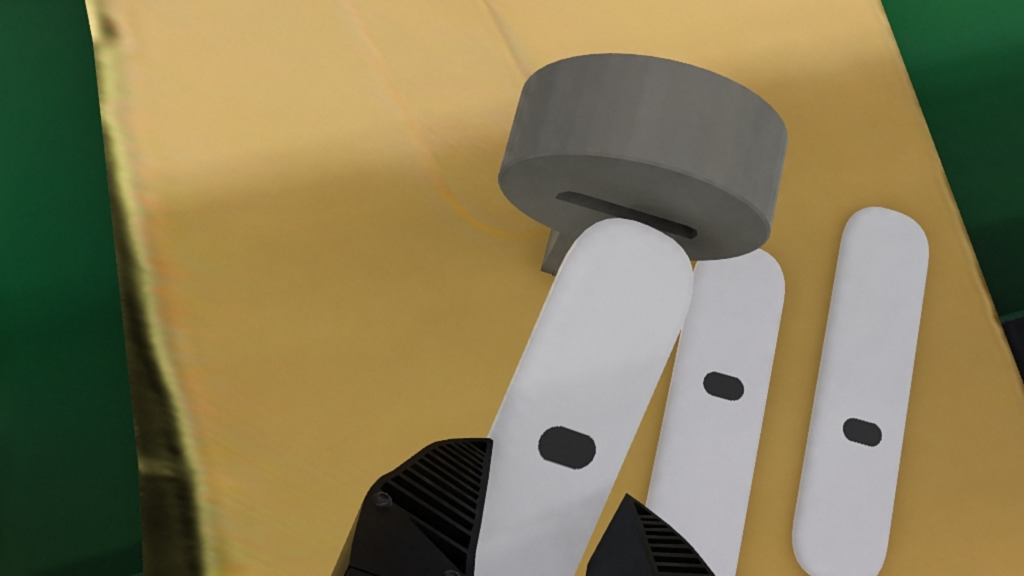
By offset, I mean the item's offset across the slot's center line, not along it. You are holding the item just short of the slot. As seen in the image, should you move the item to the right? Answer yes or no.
No
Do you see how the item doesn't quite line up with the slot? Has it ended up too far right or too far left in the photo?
It's ended up too far right.
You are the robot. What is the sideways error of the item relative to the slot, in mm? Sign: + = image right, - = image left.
+7.5 mm
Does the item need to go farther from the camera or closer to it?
Farther from the camera, by 15.5 mm.
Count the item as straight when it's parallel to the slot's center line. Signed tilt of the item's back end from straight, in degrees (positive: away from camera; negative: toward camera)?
+12°
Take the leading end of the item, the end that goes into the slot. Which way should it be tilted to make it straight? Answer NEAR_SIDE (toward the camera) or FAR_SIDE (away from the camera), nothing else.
FAR_SIDE
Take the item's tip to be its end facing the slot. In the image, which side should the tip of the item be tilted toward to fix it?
Left
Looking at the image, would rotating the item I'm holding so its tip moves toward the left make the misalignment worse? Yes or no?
No
